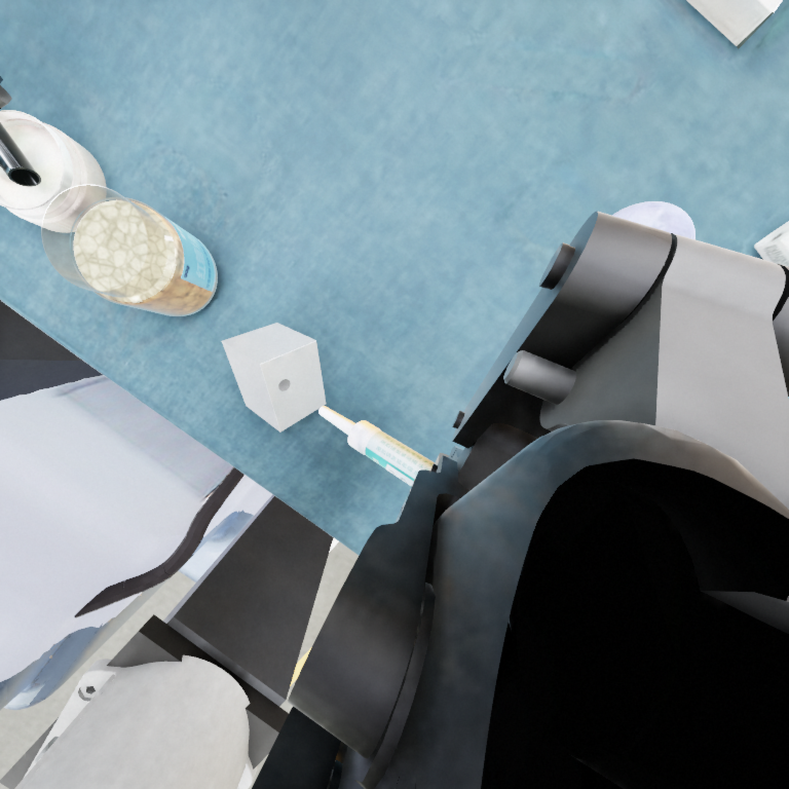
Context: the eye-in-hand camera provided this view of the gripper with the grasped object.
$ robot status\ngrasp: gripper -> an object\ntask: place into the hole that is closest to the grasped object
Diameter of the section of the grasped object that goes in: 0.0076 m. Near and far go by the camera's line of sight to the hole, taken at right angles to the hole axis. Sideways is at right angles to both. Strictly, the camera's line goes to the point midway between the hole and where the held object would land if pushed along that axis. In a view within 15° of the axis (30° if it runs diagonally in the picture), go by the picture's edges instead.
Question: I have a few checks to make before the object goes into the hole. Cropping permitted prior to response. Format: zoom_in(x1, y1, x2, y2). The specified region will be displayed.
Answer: zoom_in(230, 340, 350, 460)
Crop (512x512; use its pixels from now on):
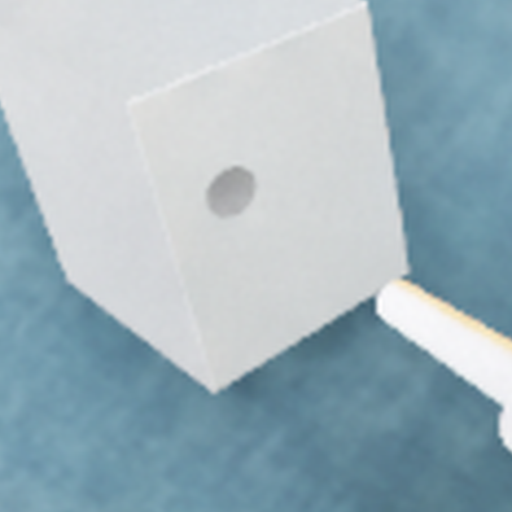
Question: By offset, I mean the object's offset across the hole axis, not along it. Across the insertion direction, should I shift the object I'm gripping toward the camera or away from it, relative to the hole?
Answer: I should shift it toward the camera.
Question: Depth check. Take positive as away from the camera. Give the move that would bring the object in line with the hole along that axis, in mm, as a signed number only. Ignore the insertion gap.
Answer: -6
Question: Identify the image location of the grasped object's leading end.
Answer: (393, 299)
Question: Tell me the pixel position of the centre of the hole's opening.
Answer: (231, 192)
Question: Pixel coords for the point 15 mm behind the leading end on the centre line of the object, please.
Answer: (465, 345)
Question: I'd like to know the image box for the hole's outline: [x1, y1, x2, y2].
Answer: [206, 166, 256, 217]
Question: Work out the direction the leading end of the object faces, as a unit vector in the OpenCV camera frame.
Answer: [-0.78, -0.39, 0.50]
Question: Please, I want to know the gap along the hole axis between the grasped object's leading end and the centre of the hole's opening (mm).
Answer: 32 mm
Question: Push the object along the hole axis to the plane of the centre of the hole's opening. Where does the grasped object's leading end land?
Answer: (256, 213)
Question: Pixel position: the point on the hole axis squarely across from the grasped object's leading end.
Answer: (370, 278)
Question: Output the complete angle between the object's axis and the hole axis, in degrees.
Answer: 1°
